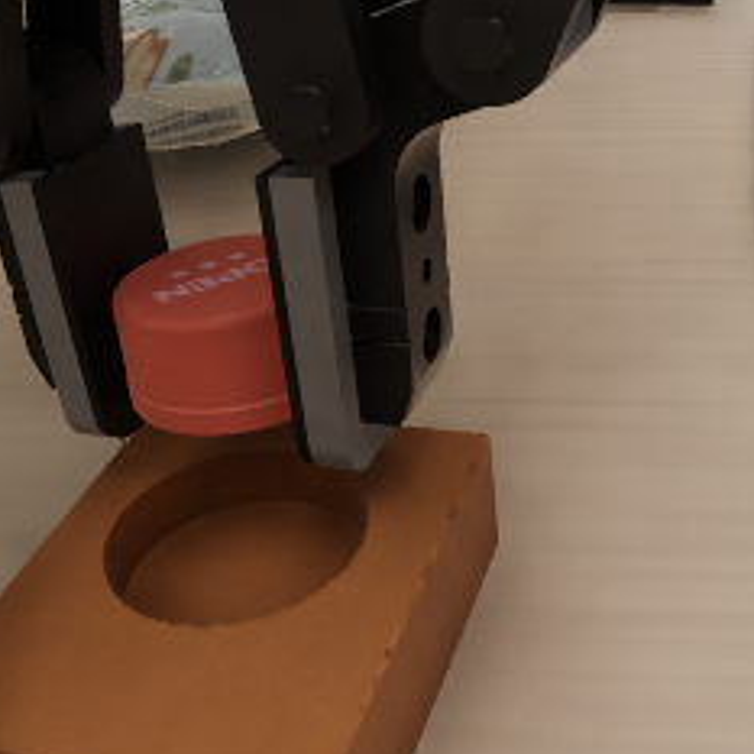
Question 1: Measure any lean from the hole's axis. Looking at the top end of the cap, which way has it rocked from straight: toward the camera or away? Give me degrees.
Away from the camera, 2.7°

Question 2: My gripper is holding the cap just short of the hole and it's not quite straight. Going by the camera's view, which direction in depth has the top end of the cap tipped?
Away from the camera

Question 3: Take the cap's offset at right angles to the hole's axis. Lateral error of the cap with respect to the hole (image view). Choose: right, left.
Right

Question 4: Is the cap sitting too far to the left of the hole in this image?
No

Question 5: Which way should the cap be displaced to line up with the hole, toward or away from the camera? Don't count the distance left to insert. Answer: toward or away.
toward

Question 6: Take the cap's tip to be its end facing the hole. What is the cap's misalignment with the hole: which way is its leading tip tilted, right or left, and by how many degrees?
Left, 2.5 degrees
